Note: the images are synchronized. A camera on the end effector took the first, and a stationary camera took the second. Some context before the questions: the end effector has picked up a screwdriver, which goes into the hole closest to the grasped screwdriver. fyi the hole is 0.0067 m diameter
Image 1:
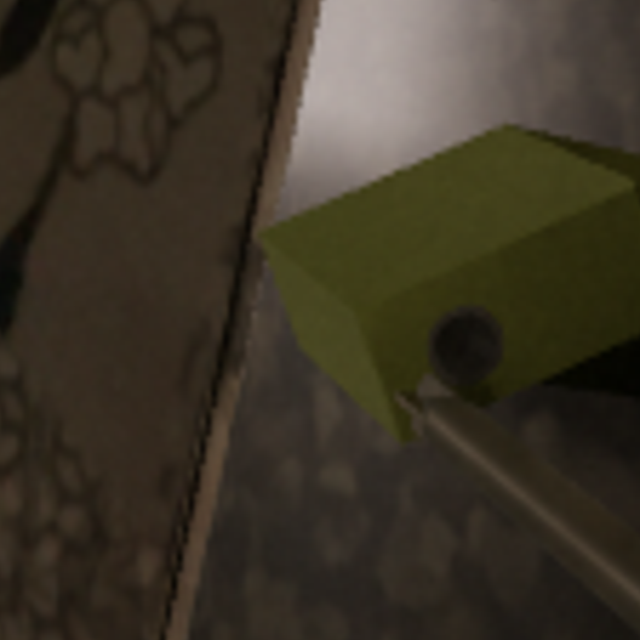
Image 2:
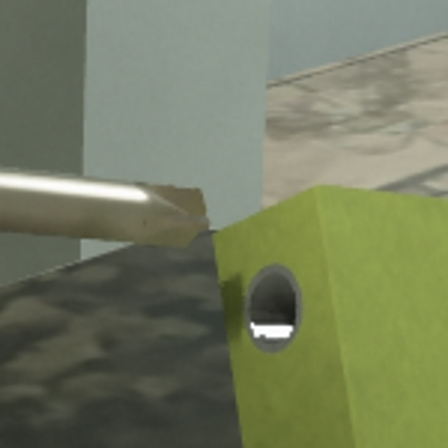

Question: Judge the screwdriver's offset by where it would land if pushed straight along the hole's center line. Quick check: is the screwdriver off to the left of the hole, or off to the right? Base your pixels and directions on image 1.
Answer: It's off to the left.

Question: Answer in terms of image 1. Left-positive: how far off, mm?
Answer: 8 mm

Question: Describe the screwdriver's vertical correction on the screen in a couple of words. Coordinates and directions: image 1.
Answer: Move it up

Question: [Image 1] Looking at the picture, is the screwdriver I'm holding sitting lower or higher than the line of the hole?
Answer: lower
